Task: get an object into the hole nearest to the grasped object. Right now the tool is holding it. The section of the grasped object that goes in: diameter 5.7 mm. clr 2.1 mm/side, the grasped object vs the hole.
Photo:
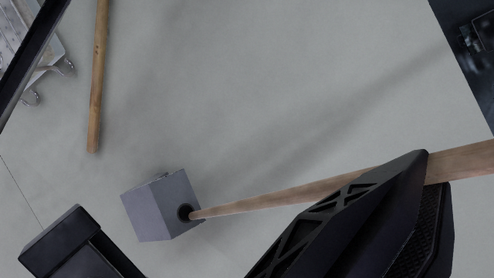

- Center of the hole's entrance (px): (186,213)
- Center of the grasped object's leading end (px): (191,216)
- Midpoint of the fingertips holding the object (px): (424,166)
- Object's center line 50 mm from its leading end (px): (234,207)
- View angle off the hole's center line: 26°
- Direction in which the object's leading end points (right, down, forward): [-0.55, 0.24, 0.80]
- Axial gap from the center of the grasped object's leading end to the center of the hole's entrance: 3 mm
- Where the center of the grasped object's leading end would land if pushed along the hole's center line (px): (189,216)
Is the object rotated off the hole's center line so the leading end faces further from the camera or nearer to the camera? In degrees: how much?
0°
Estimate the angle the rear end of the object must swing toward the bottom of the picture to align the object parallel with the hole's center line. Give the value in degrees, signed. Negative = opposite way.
0
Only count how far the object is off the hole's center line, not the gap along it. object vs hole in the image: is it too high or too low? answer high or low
low
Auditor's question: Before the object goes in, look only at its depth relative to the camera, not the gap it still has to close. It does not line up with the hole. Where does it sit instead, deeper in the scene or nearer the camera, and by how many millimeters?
Deeper in the scene, 2 mm
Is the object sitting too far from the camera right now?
Yes
